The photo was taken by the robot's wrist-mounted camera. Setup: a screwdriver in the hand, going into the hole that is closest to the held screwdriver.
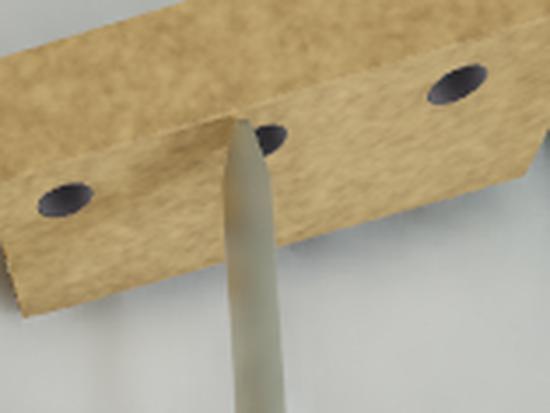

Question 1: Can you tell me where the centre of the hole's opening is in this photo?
[258, 143]

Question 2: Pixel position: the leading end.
[242, 123]

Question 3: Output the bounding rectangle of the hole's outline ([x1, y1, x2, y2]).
[232, 125, 285, 160]

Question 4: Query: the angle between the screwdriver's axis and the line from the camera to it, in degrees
58°

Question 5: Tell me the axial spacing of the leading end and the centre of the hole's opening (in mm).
2 mm

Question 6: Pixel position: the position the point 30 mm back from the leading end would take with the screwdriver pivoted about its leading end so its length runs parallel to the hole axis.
[303, 336]

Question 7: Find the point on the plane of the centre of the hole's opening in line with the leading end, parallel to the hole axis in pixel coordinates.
[239, 112]

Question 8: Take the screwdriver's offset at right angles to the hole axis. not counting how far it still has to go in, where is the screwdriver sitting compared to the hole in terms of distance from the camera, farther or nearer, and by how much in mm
nearer, 9 mm

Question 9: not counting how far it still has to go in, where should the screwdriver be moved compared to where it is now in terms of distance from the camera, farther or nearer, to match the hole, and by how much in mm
farther, 9 mm

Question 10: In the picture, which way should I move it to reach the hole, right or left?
right

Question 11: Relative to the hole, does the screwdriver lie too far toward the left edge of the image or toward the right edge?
It lies too far toward the left edge.

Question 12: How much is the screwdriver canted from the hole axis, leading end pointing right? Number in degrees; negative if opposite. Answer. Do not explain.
11
